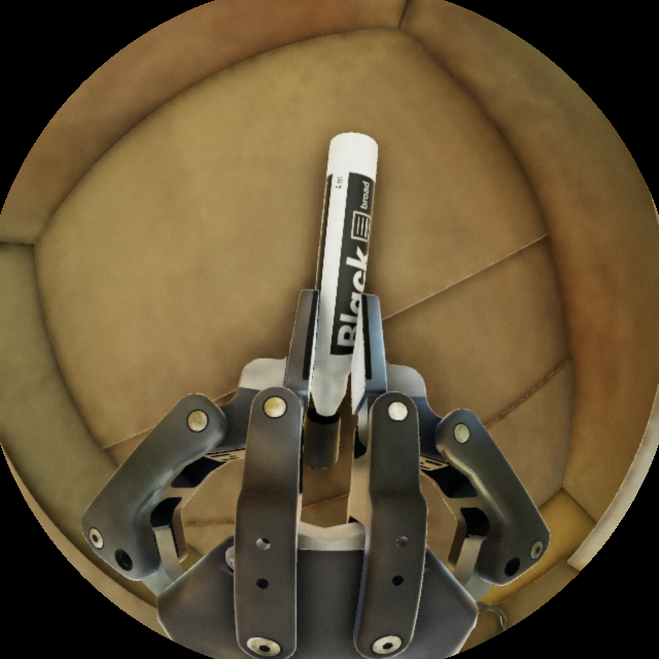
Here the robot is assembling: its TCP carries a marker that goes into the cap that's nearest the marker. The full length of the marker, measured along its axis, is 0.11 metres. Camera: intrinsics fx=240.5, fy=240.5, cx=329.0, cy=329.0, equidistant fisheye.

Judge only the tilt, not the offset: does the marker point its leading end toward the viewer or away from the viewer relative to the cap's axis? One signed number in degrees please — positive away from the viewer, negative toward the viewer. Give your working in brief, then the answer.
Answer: If it were straight, the marker would be seen about 62° from end-on
It's seen about 58° from end-on
Its rear end leans 62 - 58 = 4° toward the viewer, so its leading end points away from the viewer
So: 4
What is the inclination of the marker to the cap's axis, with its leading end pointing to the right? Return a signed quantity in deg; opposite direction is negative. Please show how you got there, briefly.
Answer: Leading end at [325, 411]
50 mm back along its center line: [339, 291]
If it were straight, that would be at [341, 291]
The difference has a component of 2.5 px to the left
At about 2.68 px/mm, that's 2.5 / 2.68 = 0.9 mm
Its rear end leans asin(0.9 / 50) = 1° that way, so its leading end points to the right
So: 1
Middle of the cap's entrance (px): [323, 415]
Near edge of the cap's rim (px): [321, 424]
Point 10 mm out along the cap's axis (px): [325, 395]
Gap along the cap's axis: 2.7 mm
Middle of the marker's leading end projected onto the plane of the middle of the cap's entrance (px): [325, 416]
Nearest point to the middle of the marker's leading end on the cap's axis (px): [323, 410]
